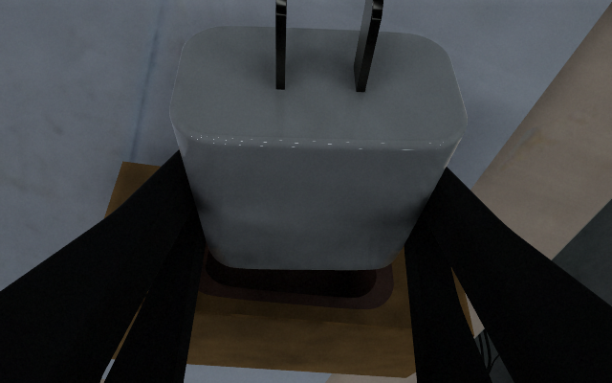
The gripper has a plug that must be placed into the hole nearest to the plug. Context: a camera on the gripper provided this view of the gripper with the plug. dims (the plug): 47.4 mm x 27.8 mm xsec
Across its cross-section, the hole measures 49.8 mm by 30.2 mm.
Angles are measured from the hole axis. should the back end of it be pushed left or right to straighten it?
right
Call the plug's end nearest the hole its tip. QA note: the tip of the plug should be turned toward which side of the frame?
Left
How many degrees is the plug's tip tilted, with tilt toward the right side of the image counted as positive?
8°
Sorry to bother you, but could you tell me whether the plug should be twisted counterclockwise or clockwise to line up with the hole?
Clockwise
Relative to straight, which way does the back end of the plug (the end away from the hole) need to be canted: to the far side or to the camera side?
Far side
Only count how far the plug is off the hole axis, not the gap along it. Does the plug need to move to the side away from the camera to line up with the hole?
Yes
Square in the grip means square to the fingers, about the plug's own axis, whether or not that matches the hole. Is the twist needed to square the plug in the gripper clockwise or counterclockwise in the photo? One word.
clockwise
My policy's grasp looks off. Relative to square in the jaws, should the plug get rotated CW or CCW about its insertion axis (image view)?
CW
